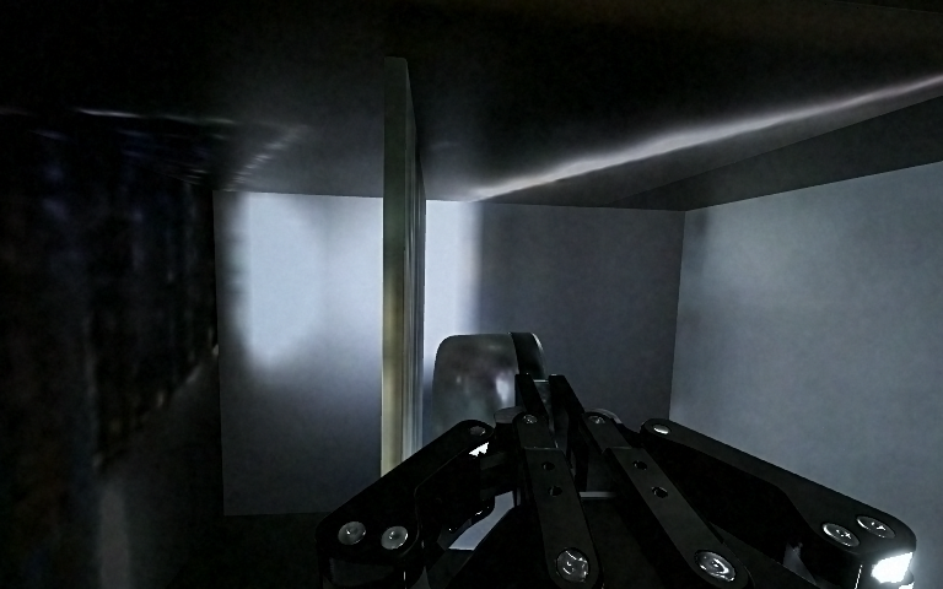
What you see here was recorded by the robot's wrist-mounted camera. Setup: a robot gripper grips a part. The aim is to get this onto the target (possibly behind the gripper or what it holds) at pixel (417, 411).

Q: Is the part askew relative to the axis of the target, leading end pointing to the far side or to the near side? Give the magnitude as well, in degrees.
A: 5° to the far side
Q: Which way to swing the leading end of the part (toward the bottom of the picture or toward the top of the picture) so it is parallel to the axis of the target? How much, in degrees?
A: 1° down
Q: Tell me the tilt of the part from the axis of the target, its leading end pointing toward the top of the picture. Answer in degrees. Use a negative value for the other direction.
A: 1
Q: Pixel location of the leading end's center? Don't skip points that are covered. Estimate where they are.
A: (436, 431)
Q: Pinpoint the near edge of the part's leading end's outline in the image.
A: (428, 434)
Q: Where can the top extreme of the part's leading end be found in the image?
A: (439, 345)
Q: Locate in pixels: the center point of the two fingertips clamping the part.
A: (538, 395)
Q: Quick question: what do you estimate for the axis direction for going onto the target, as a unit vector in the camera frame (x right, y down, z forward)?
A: [-0.99, -0.02, -0.10]
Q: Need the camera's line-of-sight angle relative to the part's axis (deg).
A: 86
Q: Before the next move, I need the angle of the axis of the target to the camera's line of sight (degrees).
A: 88
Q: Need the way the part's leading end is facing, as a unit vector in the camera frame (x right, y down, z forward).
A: [-1.00, -0.01, -0.02]
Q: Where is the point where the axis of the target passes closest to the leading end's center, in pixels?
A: (436, 410)
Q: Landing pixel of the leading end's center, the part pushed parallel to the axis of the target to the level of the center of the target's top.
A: (417, 432)
